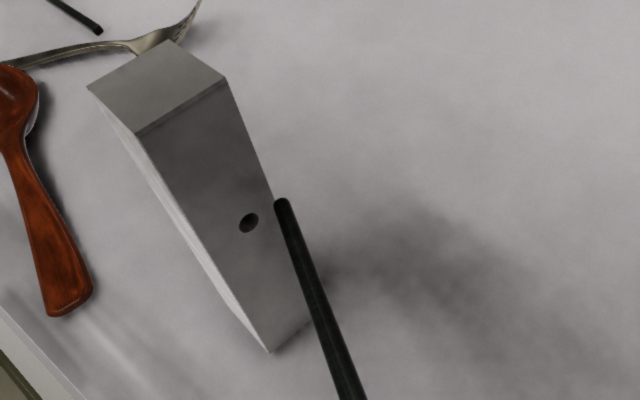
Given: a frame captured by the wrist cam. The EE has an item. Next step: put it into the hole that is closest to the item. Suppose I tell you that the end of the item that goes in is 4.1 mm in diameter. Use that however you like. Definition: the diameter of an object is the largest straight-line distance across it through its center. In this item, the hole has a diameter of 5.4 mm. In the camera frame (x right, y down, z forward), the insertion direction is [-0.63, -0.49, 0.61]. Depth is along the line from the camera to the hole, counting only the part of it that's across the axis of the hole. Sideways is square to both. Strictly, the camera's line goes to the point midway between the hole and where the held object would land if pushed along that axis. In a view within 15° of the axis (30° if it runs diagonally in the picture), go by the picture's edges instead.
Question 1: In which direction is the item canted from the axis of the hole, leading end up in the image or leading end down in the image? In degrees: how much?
21 deg up

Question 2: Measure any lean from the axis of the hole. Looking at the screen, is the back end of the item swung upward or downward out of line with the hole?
downward

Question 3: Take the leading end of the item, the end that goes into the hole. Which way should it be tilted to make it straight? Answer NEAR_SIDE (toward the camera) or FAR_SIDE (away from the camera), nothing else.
NEAR_SIDE

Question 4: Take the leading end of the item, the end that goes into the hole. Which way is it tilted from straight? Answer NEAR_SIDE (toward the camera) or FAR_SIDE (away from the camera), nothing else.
FAR_SIDE
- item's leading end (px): (280, 201)
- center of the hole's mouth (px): (248, 222)
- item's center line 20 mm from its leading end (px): (305, 268)
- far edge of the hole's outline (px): (254, 227)
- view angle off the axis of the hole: 48 deg
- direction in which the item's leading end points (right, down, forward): [-0.30, -0.67, 0.68]
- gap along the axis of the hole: 4.1 mm
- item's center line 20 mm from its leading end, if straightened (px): (337, 249)
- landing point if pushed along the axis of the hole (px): (270, 193)
